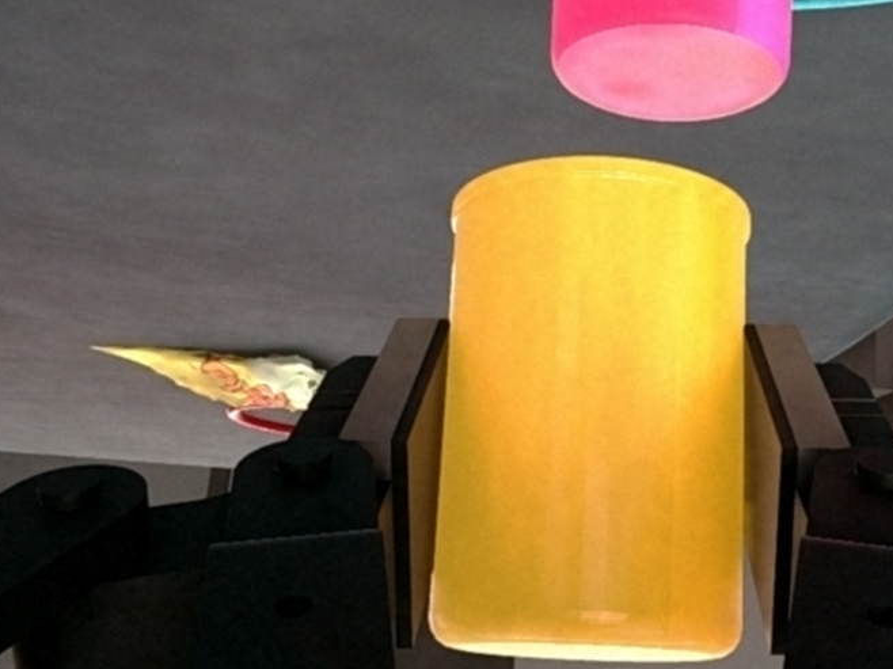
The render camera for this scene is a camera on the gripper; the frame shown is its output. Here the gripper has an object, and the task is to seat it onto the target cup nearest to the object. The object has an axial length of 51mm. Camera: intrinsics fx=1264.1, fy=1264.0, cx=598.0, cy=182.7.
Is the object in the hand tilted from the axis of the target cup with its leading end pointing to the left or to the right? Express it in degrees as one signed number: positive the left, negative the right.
+1

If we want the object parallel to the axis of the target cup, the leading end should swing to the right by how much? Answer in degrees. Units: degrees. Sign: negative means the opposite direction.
+1

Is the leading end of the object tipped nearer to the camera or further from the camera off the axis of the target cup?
Further

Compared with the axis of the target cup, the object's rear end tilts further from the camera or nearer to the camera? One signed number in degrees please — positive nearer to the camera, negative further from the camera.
+4

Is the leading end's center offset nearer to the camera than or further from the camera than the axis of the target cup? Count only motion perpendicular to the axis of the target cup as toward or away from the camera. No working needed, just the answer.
Further

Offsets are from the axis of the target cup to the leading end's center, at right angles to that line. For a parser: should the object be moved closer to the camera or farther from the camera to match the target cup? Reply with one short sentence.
It should be moved closer to the camera.

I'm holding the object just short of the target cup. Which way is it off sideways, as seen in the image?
Left.

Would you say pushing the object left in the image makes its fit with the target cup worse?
Yes

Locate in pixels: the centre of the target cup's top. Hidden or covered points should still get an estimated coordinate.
(669, 81)

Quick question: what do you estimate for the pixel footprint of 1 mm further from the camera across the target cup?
3.5

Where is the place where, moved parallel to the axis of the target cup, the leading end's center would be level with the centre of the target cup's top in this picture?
(606, 120)

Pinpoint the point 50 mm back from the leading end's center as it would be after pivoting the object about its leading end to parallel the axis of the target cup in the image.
(576, 639)
